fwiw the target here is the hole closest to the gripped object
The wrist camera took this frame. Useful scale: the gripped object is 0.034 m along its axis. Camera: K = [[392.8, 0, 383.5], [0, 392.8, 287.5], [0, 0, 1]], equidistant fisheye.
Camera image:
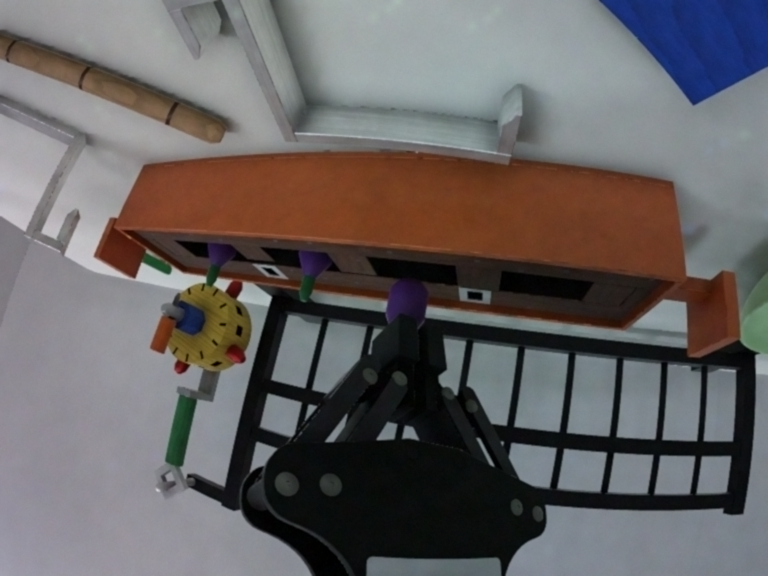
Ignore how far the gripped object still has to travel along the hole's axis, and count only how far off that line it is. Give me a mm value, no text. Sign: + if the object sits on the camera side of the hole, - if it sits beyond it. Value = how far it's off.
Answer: 3.1
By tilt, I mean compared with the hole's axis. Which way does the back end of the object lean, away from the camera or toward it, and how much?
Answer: Toward the camera, 7 degrees.
